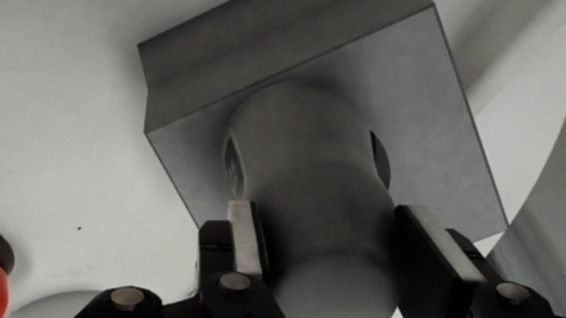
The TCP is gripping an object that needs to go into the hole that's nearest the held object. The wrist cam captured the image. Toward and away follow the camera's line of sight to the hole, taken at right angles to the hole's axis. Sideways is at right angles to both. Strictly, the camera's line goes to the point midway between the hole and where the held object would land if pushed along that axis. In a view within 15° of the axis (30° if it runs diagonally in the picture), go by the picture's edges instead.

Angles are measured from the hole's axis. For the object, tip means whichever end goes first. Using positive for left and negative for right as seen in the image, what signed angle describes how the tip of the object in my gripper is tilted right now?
-2°
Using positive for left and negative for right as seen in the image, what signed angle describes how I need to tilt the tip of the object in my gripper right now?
2°
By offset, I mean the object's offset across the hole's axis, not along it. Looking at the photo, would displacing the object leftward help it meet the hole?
No
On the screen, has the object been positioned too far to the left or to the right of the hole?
It has been positioned too far to the left.
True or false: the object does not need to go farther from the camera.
False
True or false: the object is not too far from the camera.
True
